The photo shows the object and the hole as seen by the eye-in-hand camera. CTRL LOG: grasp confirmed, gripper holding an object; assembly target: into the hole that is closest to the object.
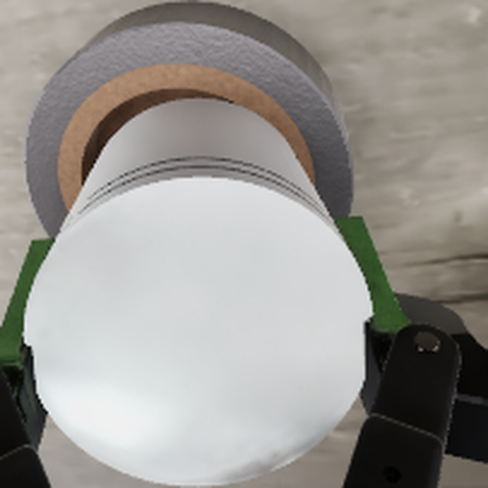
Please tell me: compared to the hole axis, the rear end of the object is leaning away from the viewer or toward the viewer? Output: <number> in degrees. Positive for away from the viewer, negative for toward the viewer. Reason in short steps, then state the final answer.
Leading end at [198, 205]
50 mm back along its center line: [199, 283]
If it were straight, that would be at [170, 314]
The difference has a component of 34.0 px toward the viewer
At about 3.27 px/mm, that's 34.0 / 3.27 = 10.4 mm
Its rear end leans asin(10.4 / 50) = 12° that way, so its leading end points away from the viewer
Answer: -12
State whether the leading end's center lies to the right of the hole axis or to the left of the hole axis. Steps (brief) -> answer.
Leading end at [198, 205], hole at [184, 187]
Gap along the axis ≈ 9.9 mm
Pushed straight in, it lands at [201, 189]
Its miss has a component of 17.8 px to the right
Scale that way ≈ 3.01 px/mm
Offset = 17.8 / 3.01 = 5.9 mm
Answer: Right
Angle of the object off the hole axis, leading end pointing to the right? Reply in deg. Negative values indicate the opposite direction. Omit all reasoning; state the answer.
-5
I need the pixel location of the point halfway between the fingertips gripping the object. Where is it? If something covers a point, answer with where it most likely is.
[197, 247]
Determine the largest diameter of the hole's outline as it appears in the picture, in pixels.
211
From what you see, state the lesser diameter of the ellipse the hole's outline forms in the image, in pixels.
181
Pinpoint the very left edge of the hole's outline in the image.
[82, 159]
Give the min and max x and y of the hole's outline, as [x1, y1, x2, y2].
[81, 88, 290, 272]
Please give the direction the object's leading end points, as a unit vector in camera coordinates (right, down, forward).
[-0.03, -0.25, 0.97]
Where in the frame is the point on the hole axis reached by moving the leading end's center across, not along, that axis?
[179, 202]
